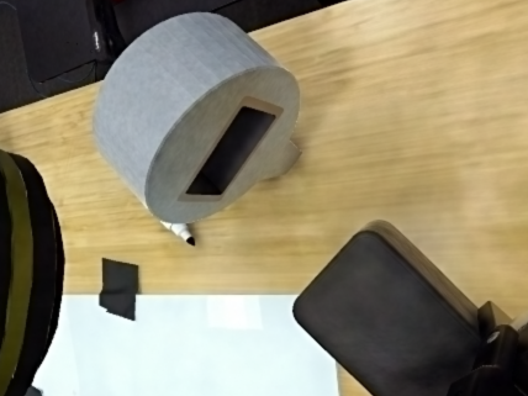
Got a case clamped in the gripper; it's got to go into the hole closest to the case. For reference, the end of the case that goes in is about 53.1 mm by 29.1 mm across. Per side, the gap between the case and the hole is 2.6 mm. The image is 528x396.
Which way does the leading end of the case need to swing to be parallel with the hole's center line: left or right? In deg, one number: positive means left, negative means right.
-1.4
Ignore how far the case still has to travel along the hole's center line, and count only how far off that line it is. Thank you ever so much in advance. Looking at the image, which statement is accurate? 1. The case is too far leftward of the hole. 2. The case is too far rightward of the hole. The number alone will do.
1
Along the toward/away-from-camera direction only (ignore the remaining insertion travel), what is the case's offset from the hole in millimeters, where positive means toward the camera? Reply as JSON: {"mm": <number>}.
{"mm": 26.8}
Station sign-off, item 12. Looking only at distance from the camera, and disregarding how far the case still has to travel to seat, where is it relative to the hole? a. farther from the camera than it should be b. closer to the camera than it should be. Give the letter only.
b
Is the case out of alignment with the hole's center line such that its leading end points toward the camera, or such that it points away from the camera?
toward
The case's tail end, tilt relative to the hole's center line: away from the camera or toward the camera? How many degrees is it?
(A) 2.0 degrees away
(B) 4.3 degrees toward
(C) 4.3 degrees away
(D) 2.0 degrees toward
C
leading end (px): x=331, y=259
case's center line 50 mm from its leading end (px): x=420, y=344
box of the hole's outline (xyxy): [183, 103, 277, 195]
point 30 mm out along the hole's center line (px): x=268, y=192
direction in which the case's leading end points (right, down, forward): [-0.71, -0.69, 0.16]
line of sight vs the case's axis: 86.8 degrees
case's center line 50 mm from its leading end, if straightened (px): x=419, y=348
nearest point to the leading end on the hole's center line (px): x=338, y=262
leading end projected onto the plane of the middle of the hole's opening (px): x=210, y=136
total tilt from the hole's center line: 4.6 degrees
